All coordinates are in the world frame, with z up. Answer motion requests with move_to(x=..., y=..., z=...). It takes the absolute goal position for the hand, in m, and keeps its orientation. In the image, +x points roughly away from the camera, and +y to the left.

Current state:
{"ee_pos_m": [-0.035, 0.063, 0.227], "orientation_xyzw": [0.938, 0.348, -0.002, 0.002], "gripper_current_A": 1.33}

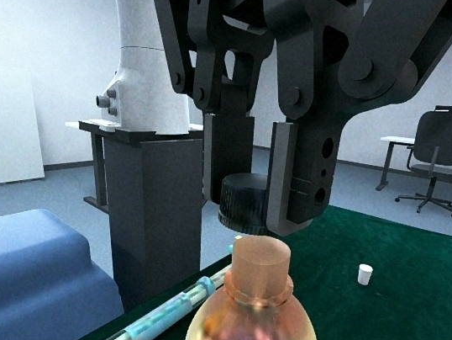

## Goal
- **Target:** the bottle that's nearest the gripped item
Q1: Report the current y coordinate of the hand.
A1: 0.063

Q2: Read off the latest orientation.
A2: [0.938, 0.348, -0.002, 0.002]

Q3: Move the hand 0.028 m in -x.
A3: move_to(x=-0.063, y=0.063, z=0.227)

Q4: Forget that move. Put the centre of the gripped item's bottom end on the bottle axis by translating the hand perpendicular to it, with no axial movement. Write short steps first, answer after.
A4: Now at [-0.035, 0.063, 0.227]
Move by [-0.002, -0.004, 0.000]
x: -0.035 - 0.002 = -0.037
y: 0.063 - 0.004 = 0.059
z: 0.227 + 0.000 = 0.227
Answer: move_to(x=-0.037, y=0.059, z=0.227)
